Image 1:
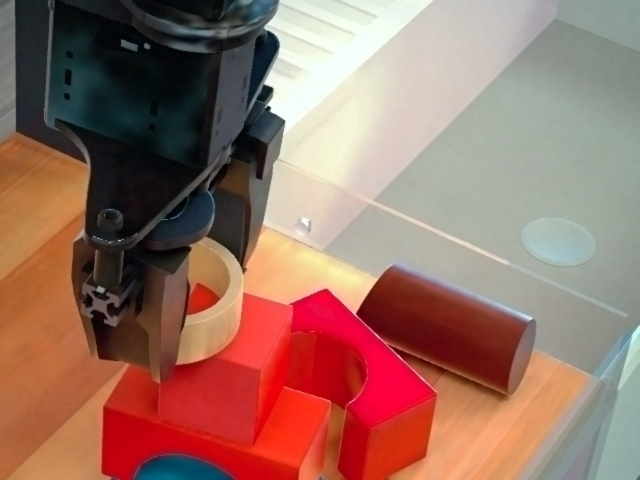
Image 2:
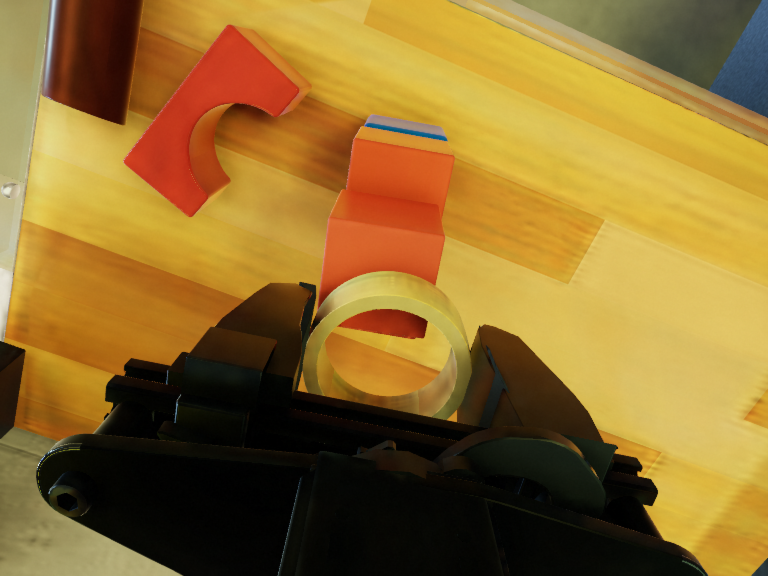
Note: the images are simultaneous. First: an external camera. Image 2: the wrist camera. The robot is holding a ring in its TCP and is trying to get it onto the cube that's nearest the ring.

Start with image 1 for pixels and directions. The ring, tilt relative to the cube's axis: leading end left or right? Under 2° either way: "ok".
ok
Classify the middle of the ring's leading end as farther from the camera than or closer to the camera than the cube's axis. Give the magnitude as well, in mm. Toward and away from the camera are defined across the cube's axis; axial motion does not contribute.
0.2 mm farther
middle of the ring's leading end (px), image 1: (167, 315)
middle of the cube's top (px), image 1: (228, 322)
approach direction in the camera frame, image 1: [-0.10, 0.76, 0.64]
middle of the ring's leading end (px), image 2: (387, 342)
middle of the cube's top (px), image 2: (378, 281)
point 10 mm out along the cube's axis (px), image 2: (377, 297)
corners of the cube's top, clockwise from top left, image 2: (328, 216), (447, 236), (424, 341), (314, 324)
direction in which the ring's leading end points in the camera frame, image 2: [0.03, -0.39, 0.92]
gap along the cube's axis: 0.7 mm
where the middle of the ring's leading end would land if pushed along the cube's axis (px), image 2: (387, 341)
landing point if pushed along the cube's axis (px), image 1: (167, 317)
